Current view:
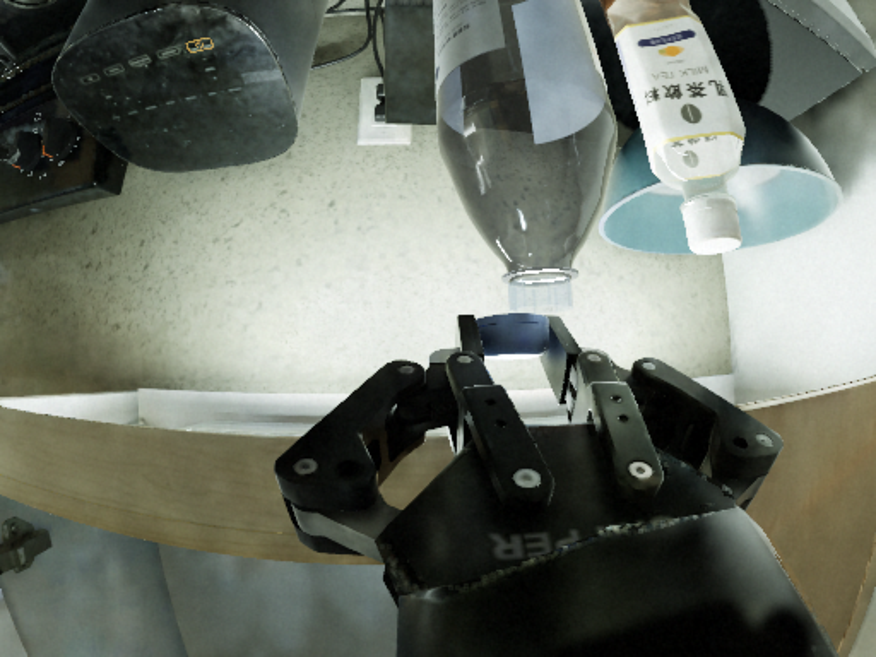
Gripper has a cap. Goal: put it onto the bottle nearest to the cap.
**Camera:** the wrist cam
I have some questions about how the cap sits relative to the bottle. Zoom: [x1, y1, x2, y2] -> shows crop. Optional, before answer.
[390, 210, 620, 440]
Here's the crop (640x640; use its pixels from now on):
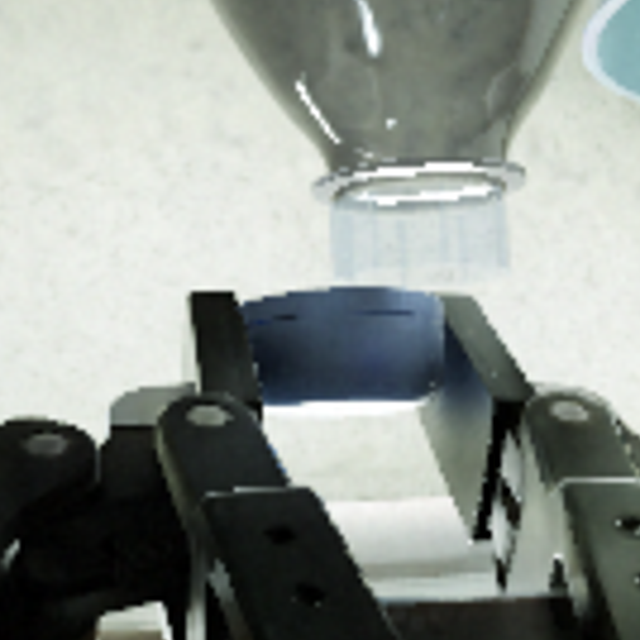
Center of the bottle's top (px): [424, 278]
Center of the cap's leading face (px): [335, 307]
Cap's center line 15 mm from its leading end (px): [339, 408]
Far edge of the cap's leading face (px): [339, 325]
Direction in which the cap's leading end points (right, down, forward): [-0.02, -0.99, 0.17]
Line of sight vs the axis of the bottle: 83°
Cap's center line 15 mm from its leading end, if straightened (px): [338, 408]
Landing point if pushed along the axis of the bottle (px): [334, 285]
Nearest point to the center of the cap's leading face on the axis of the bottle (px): [425, 301]
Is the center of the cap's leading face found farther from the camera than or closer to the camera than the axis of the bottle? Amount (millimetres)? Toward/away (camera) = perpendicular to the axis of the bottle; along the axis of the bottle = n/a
Can't tell exactly from this view: probably between 10.0 mm closer and 11.0 mm farther. I'd look again from closer, or from another side.
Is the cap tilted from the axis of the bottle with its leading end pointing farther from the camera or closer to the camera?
Farther
